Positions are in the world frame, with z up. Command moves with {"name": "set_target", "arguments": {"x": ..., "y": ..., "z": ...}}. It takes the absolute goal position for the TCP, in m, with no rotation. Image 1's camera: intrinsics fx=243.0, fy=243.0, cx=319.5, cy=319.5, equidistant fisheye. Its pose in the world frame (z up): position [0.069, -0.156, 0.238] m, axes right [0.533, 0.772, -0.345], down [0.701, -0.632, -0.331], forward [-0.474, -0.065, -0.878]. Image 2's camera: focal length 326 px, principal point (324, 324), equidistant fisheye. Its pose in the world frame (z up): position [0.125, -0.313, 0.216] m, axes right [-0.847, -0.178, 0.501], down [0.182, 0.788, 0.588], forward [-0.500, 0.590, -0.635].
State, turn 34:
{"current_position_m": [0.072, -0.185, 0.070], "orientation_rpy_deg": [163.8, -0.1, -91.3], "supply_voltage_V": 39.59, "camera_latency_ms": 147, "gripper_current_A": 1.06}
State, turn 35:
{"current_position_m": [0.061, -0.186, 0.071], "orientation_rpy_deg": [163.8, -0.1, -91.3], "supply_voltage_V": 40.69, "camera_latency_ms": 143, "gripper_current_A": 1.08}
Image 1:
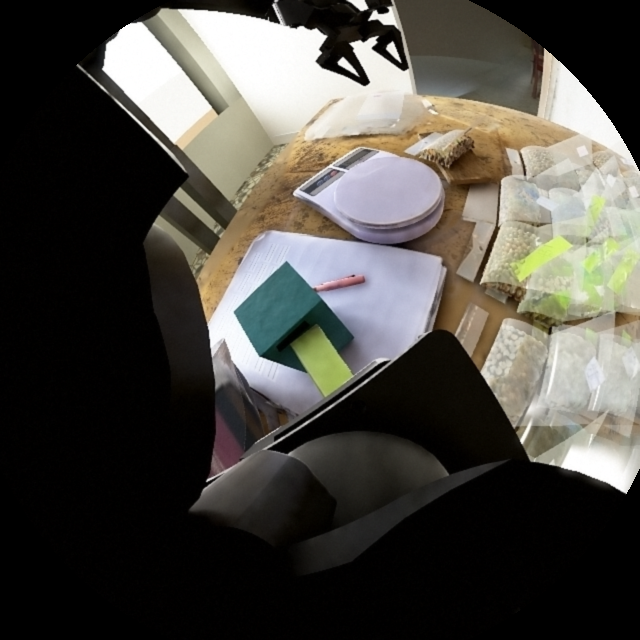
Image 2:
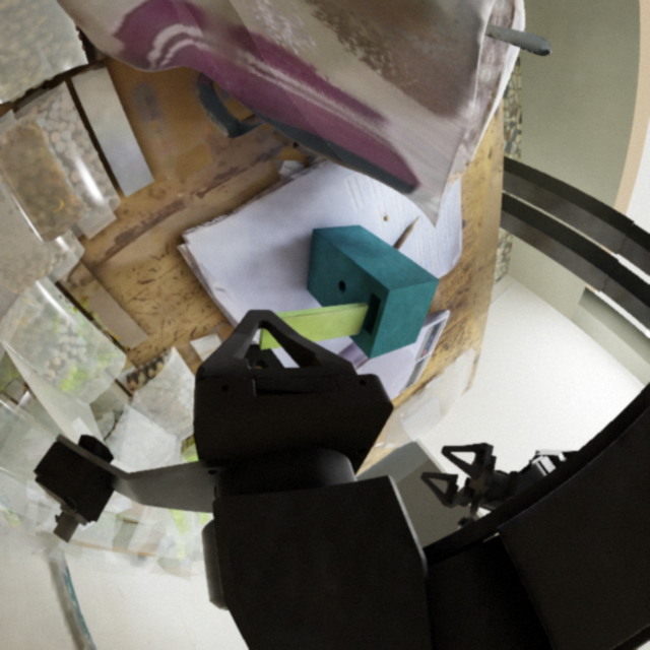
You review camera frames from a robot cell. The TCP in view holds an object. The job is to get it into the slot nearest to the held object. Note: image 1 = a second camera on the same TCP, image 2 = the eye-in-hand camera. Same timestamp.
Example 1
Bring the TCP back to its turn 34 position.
{"name": "set_target", "arguments": {"x": 0.072, "y": -0.185, "z": 0.070}}
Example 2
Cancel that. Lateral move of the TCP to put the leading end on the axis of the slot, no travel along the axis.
{"name": "set_target", "arguments": {"x": 0.061, "y": -0.193, "z": 0.077}}
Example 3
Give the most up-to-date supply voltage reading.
40.69 V
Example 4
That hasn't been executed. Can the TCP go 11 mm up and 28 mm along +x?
{"name": "set_target", "arguments": {"x": 0.089, "y": -0.186, "z": 0.082}}
